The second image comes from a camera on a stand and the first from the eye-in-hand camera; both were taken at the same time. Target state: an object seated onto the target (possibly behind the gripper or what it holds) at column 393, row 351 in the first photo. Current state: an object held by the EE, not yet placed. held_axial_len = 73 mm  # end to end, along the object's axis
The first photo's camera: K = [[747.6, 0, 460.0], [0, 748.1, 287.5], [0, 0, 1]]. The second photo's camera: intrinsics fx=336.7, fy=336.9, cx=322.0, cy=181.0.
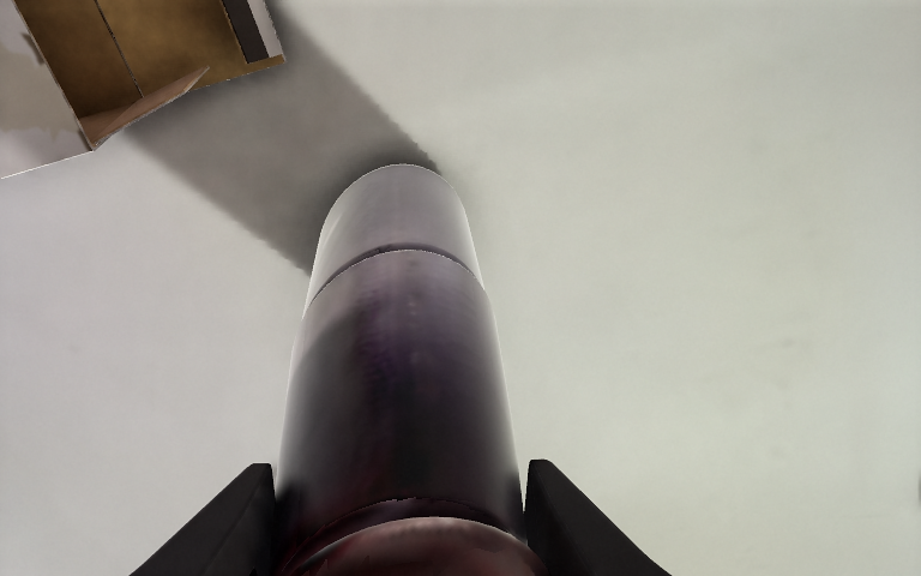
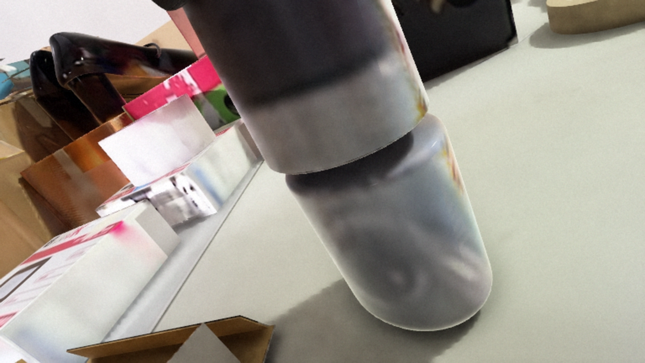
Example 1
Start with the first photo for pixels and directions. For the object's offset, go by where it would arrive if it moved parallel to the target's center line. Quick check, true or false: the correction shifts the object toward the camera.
False

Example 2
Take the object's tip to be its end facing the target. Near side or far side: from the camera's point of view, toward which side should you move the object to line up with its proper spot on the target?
Far side

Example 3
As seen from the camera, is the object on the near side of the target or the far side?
near
